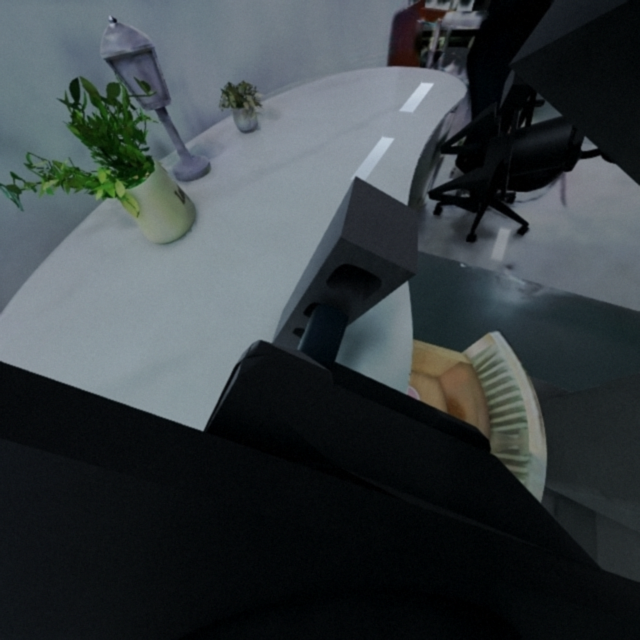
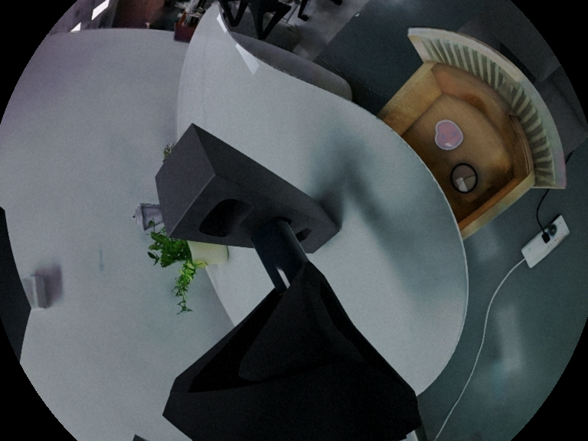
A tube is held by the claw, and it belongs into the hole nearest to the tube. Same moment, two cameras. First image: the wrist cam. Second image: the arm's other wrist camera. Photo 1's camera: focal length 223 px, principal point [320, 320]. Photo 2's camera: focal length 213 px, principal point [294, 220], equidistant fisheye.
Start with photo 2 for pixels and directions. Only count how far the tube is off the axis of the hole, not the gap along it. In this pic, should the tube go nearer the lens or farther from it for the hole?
Farther
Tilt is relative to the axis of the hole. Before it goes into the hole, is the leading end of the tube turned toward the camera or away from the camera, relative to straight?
toward
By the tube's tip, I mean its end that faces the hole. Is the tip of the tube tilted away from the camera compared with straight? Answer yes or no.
no
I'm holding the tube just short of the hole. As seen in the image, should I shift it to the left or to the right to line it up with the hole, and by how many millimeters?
To the right, 1.9 mm
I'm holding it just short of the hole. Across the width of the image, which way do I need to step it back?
To the right.
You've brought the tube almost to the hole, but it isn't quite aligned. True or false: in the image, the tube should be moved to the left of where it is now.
False
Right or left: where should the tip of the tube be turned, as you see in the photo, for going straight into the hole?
left
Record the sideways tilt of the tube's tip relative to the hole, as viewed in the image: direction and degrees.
Right, 3°
